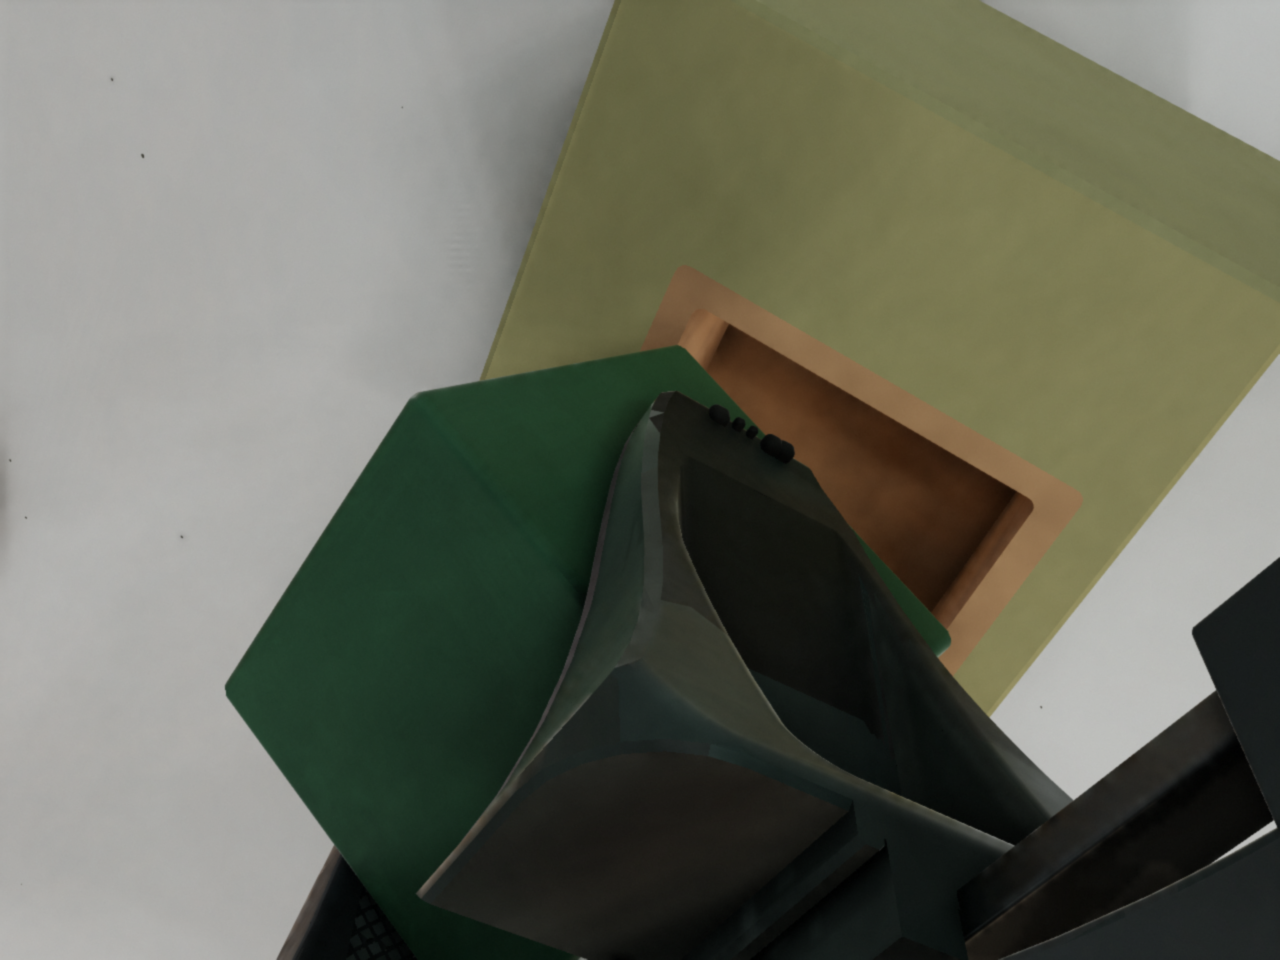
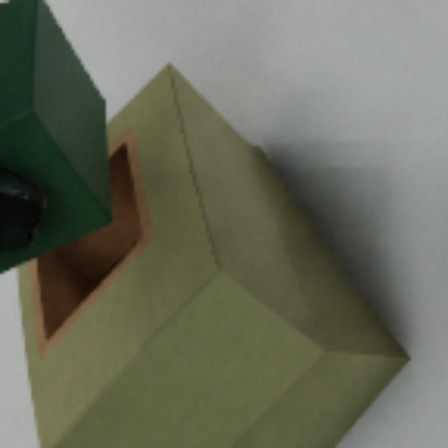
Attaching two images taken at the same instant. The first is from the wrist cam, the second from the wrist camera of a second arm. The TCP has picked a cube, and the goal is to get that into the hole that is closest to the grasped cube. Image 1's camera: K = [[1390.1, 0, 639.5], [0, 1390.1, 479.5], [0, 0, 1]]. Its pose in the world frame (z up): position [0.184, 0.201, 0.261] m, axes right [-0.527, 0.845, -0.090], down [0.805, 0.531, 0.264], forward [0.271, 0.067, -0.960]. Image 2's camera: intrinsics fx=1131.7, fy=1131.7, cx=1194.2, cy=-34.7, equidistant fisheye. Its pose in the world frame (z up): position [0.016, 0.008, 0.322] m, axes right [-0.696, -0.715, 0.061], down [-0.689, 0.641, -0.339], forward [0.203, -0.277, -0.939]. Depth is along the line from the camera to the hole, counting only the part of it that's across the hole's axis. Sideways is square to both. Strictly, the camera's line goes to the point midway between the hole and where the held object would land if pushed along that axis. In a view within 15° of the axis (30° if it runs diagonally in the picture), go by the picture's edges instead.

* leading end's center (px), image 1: (700, 609)
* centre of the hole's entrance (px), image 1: (783, 539)
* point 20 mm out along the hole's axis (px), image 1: (731, 616)
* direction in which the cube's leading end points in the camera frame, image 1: [0.56, -0.18, 0.81]
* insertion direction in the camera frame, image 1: [0.41, -0.46, 0.79]
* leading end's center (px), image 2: (47, 188)
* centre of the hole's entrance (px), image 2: (84, 237)
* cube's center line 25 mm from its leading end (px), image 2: (7, 133)
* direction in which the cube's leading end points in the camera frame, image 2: [-0.20, 0.73, 0.66]
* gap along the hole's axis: 21 mm
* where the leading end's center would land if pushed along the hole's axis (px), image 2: (91, 227)
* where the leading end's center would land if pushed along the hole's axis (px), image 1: (755, 532)
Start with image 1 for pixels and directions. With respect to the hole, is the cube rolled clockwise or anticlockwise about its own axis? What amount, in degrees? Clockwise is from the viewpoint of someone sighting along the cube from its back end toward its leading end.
clockwise, 9°
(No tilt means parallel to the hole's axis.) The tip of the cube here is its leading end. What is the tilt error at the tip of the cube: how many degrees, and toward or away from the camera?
8° away from the camera
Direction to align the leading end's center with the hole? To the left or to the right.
right
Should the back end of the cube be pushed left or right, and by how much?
Right, 16°
